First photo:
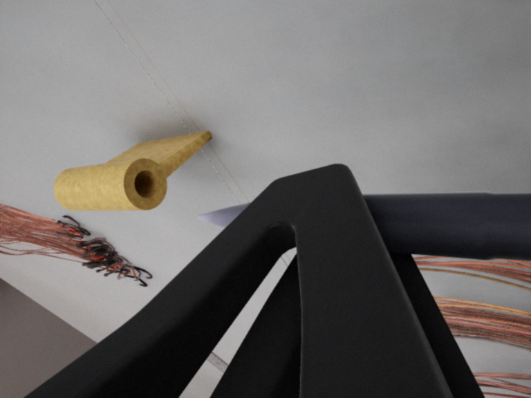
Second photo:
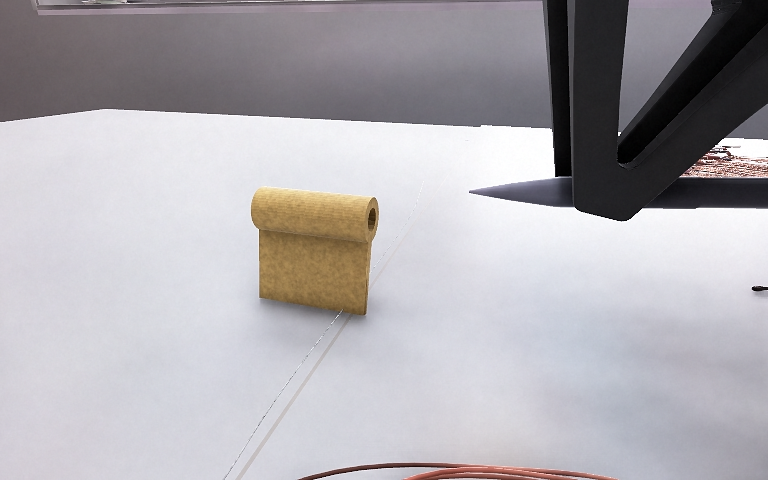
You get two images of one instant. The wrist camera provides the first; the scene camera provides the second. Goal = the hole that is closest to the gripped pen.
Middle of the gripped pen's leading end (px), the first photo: (198, 216)
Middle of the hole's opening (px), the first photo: (146, 184)
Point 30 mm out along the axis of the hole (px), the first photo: (219, 178)
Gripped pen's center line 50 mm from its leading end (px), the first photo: (412, 224)
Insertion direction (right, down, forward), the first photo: [-0.80, 0.02, 0.60]
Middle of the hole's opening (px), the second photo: (371, 220)
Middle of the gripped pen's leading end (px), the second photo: (468, 191)
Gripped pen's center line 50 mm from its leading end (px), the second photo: (653, 192)
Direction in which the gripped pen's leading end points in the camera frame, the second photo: [-0.97, -0.03, 0.25]
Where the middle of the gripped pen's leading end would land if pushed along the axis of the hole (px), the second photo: (371, 183)
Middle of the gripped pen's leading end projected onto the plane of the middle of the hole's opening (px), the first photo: (120, 216)
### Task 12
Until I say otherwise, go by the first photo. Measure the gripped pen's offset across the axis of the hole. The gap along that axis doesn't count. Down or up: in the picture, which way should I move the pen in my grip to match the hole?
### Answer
up
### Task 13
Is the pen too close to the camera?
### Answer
Yes.
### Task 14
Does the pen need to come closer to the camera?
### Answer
No.
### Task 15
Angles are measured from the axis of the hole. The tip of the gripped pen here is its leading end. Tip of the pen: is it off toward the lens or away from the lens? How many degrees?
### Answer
Away from the lens, 5°
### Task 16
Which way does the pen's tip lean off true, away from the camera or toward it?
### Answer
Away
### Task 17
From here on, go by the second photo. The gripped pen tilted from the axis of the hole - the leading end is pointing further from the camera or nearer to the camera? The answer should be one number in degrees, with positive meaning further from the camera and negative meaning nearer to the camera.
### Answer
-2
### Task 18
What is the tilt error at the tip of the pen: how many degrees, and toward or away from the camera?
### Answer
2° toward the camera
